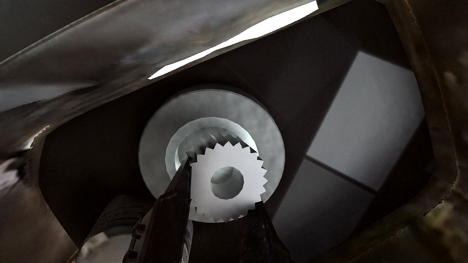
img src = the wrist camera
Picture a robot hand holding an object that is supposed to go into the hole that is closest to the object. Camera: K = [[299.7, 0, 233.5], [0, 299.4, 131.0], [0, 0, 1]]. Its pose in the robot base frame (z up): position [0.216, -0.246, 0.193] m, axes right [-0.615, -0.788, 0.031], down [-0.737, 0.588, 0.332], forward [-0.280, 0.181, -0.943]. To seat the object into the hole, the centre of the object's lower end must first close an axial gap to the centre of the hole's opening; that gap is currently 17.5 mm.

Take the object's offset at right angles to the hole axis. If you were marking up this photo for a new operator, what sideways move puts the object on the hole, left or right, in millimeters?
Left, 4 mm
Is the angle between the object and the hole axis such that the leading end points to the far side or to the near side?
far side
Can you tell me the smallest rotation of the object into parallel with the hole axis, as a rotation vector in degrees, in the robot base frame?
[-15, 1, 0]
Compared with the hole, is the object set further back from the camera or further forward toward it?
Further forward
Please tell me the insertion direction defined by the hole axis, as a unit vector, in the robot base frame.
[0.00, 0.00, -1.00]
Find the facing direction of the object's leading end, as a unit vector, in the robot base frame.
[0.02, 0.25, -0.97]
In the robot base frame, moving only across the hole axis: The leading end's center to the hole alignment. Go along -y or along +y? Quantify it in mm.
5 mm +y
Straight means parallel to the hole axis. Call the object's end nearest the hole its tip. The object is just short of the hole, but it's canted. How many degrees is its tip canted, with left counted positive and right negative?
+11°
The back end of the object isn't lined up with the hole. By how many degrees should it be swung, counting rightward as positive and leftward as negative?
-11°
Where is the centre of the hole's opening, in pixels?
(212, 161)
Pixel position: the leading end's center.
(218, 169)
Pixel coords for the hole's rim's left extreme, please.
(174, 159)
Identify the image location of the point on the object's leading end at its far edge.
(217, 204)
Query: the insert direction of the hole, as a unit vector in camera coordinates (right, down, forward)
[-0.03, -0.33, 0.94]
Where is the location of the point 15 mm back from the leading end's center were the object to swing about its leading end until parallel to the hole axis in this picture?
(218, 183)
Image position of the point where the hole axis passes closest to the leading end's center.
(211, 175)
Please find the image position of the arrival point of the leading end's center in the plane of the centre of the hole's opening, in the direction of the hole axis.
(219, 155)
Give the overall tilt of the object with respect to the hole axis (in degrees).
15
